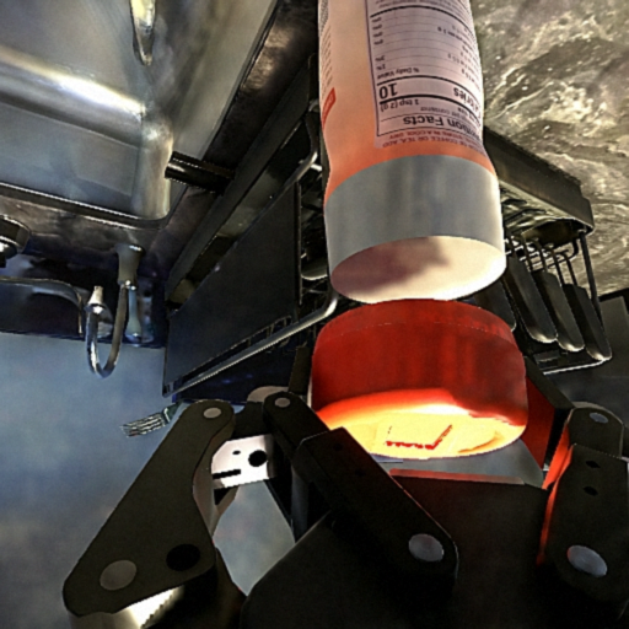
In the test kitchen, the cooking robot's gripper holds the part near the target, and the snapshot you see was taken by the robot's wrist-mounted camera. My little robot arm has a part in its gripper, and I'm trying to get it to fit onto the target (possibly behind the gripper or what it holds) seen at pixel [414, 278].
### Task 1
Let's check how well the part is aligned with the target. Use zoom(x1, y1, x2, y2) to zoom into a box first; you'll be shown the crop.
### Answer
zoom(239, 70, 629, 460)
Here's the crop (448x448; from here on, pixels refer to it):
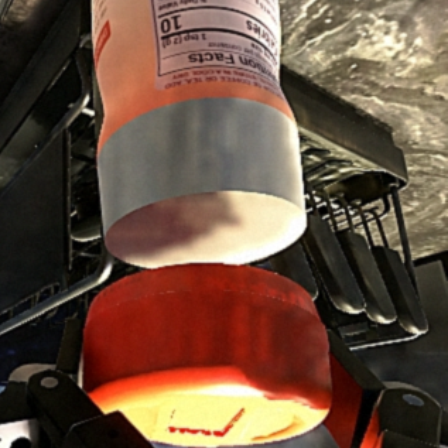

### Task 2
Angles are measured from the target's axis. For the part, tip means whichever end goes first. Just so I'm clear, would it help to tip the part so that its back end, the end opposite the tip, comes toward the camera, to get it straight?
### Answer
No

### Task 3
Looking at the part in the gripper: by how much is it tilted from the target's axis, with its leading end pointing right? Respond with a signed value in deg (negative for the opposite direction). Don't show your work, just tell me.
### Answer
2

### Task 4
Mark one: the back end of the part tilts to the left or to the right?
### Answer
left

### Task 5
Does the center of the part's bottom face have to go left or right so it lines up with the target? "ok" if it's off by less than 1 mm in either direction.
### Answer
right
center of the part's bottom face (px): (196, 320)
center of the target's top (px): (200, 239)
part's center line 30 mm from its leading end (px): (200, 410)
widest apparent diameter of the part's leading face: 226 px
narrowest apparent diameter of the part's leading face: 98 px
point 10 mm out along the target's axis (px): (203, 266)
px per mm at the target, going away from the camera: 1.1
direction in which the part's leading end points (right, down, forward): [0.07, -0.86, 0.50]

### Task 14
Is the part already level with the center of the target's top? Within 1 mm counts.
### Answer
no
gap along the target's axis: 2.76 cm
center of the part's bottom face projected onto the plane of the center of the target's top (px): (189, 243)
